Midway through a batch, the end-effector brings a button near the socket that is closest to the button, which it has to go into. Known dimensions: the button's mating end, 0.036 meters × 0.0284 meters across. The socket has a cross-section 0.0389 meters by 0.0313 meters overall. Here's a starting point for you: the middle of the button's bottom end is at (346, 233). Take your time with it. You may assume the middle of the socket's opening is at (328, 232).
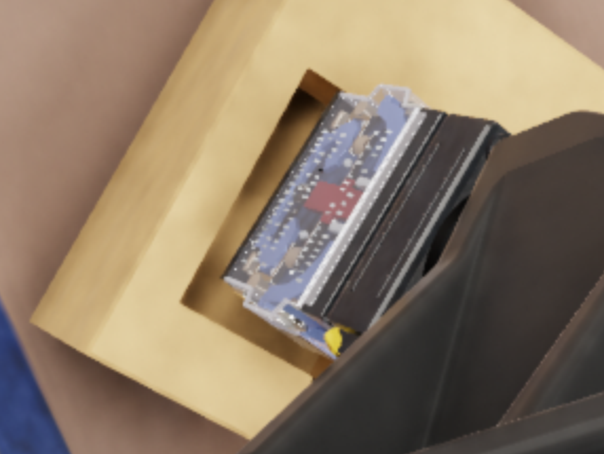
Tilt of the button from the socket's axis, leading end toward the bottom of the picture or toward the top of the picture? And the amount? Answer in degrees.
up, 2.2°
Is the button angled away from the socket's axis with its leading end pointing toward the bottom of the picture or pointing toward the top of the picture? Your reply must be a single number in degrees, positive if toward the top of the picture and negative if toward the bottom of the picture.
+2.2
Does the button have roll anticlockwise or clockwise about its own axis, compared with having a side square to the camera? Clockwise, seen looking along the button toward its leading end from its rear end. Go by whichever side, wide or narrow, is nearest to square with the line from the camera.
clockwise
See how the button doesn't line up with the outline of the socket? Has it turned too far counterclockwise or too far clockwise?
clockwise
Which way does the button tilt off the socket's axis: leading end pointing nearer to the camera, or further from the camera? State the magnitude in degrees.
nearer, 6.5°
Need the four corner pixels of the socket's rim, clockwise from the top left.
(308, 67), (464, 169), (349, 397), (178, 302)
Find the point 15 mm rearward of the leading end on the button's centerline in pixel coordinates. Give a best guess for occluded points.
(402, 250)
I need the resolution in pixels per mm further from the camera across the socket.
6.0
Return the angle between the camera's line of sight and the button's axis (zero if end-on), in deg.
32.9°
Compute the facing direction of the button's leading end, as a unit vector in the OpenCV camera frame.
[-0.56, -0.04, 0.82]
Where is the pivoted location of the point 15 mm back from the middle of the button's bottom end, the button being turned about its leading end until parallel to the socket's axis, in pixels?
(393, 244)
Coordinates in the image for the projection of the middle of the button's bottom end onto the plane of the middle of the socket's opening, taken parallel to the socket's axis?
(330, 229)
